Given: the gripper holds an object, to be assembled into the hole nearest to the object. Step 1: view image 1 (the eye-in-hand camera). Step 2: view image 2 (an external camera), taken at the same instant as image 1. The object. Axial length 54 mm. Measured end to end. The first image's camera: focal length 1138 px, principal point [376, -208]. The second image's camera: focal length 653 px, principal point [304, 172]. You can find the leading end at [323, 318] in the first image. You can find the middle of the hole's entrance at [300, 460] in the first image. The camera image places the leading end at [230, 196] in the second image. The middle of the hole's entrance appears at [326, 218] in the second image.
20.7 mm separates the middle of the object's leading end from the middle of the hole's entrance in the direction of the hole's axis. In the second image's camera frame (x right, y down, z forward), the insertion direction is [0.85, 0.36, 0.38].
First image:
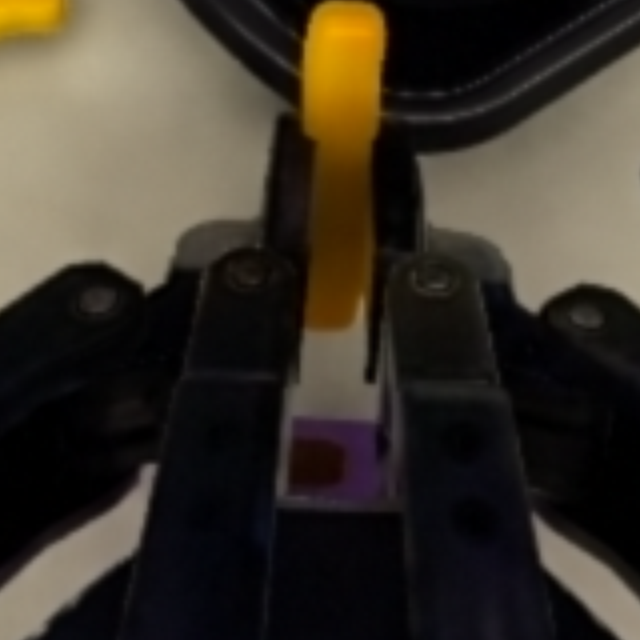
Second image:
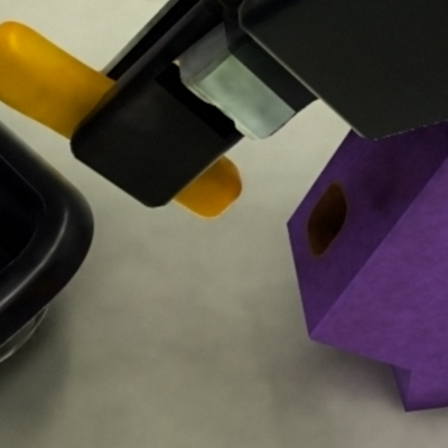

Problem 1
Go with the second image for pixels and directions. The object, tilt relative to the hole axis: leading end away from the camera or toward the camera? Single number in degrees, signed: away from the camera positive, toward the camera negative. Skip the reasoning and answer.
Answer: 7
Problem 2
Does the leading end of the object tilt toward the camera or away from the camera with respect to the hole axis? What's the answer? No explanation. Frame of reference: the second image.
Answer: away
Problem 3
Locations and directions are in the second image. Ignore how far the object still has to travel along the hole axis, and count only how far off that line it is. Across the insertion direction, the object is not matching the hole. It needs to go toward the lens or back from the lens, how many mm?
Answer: Toward the lens, 4.1 mm.
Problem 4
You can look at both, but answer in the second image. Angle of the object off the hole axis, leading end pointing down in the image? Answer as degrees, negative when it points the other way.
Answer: 10
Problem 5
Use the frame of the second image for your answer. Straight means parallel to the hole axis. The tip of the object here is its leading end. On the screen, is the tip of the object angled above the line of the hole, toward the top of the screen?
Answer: No
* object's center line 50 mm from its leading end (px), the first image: [346, 30]
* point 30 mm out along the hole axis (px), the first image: [315, 270]
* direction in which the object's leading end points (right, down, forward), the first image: [-0.08, 0.98, 0.16]
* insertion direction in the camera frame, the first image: [-0.08, 1.00, -0.05]
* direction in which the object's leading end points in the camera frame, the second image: [0.73, 0.50, 0.47]
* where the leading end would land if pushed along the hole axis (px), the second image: [314, 228]
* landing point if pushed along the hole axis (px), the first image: [313, 446]
